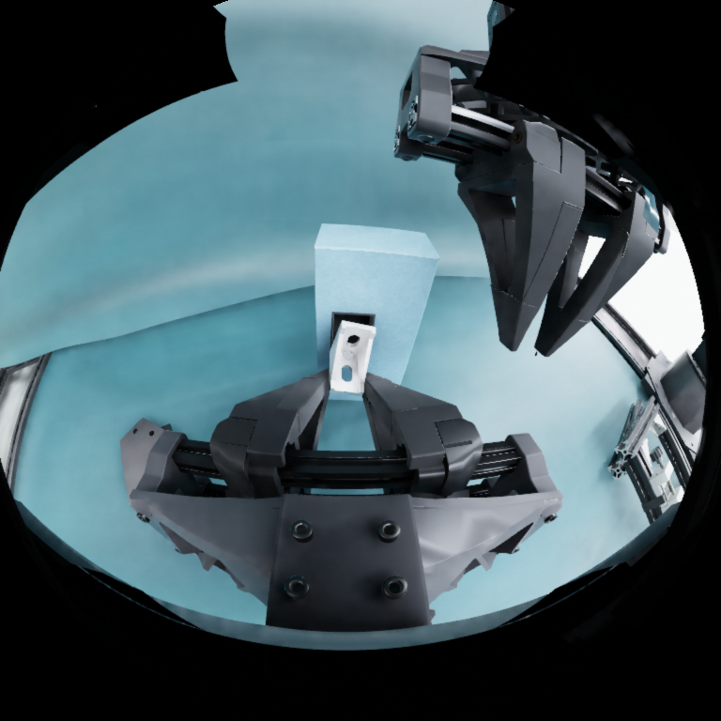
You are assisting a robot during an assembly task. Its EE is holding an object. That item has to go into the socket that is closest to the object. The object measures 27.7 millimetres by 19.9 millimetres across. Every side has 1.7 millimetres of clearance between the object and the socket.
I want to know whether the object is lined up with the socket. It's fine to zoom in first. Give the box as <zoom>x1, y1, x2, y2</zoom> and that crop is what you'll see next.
<zoom>270, 280, 400, 410</zoom>
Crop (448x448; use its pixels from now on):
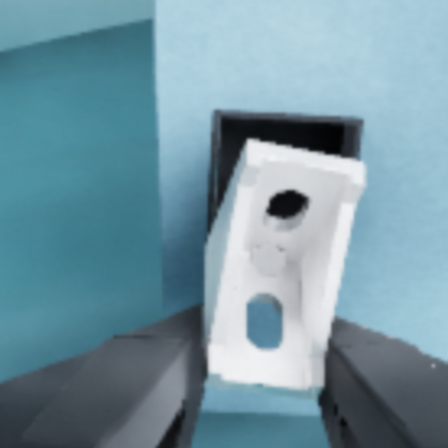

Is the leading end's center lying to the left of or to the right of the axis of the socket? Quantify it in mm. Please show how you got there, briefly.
Leading end at x=282, y=204, socket at x=281, y=191
Gap along the axis ≈ 5.9 mm
Pushed straight in, it lands at x=282, y=180
Its miss has a component of 1.1 px to the right
Scale that way ≈ 5.94 px/mm
Offset = 1.1 / 5.94 = 0.2 mm
Final answer: 0.2 mm right

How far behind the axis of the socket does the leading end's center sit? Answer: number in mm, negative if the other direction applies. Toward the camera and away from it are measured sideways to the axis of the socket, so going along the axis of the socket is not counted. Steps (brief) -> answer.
Leading end at x=282, y=204, socket at x=281, y=191
Gap along the axis ≈ 5.9 mm
Pushed straight in, it lands at x=282, y=180
Its miss has a component of 11.3 px toward the viewer
Scale that way ≈ 4.34 px/mm
Offset = 11.3 / 4.34 = 2.6 mm
Final answer: -2.6

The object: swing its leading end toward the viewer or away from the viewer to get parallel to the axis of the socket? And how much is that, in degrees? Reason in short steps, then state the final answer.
If it were straight, the object would be seen about 44° from end-on
It's seen about 51° from end-on
Its back end leans 51 - 44 = 7° away from the viewer, so its leading end points toward the viewer
Final answer: 7° away

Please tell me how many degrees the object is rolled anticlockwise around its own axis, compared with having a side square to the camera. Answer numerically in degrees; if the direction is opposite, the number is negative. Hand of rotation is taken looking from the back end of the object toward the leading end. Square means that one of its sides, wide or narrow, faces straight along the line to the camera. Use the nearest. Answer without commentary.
-15

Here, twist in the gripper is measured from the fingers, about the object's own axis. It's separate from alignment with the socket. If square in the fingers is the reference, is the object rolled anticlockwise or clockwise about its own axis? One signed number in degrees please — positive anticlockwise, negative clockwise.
-14

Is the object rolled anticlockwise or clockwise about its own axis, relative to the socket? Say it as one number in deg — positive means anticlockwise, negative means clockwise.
-11

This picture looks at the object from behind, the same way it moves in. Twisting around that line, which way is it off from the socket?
Clockwise.
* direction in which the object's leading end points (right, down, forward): [-0.02, -0.83, 0.56]
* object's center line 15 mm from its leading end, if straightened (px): x=281, y=272
